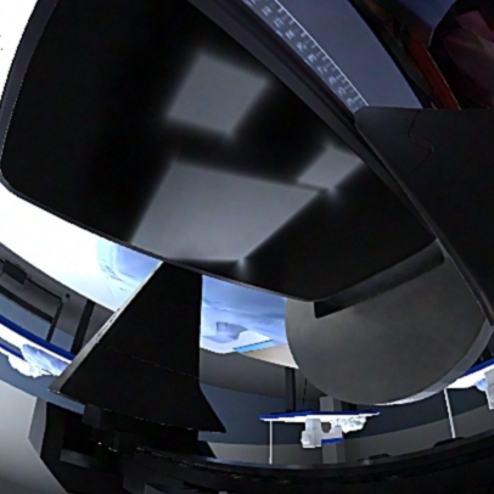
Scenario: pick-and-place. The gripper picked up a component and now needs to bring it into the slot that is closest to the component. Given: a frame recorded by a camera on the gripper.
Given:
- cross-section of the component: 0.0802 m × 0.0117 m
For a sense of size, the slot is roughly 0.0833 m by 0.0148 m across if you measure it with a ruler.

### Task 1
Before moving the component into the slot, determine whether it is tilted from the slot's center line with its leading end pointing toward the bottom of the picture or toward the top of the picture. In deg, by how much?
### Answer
5° up
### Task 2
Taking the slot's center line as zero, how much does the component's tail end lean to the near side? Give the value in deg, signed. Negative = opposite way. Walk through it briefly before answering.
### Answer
Leading end at [373, 266]
50 mm back along its center line: [320, 240]
If it were straight, that would be at [315, 222]
The difference has a component of 13.3 px to the near side
At about 1.62 px/mm, that's 13.3 / 1.62 = 8.2 mm
Its tail end leans asin(8.2 / 50) = 9° that way, so its leading end points to the far side
Answer: 9
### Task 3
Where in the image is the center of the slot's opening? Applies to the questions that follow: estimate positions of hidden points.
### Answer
[373, 284]
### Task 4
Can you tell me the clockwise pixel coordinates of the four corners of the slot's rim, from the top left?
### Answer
[313, 298], [436, 239], [446, 261], [314, 319]
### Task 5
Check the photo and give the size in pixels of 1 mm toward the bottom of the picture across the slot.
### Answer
1.8
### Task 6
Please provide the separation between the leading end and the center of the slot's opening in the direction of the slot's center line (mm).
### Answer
12.7
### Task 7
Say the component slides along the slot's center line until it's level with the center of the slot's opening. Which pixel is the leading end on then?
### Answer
[384, 274]
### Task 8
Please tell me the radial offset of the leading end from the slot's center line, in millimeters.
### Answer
7.9
